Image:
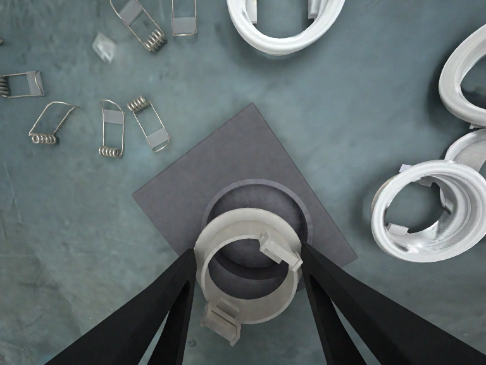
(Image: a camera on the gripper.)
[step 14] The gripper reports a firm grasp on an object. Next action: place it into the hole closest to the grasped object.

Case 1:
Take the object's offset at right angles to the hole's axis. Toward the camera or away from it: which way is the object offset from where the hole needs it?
Away
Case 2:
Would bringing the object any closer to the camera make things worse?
No
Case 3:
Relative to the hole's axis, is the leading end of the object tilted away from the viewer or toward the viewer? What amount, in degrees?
2° away
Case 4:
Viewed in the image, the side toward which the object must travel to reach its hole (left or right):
Right
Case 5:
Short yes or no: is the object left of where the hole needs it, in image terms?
Yes
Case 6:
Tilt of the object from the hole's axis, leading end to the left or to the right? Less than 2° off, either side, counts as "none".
left
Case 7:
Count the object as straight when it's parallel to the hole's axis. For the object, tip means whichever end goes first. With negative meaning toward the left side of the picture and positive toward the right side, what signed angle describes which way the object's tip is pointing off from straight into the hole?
-4°
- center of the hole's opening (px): [255, 233]
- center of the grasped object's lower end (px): [248, 260]
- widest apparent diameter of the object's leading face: 110 px
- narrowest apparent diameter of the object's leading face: 102 px
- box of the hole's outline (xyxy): [205, 183, 307, 279]
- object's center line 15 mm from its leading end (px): [249, 277]
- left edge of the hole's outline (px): [205, 230]
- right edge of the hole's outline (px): [307, 237]
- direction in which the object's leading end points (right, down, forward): [0.00, -0.14, 0.99]
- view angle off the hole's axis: 24°
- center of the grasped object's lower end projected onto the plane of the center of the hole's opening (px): [249, 247]
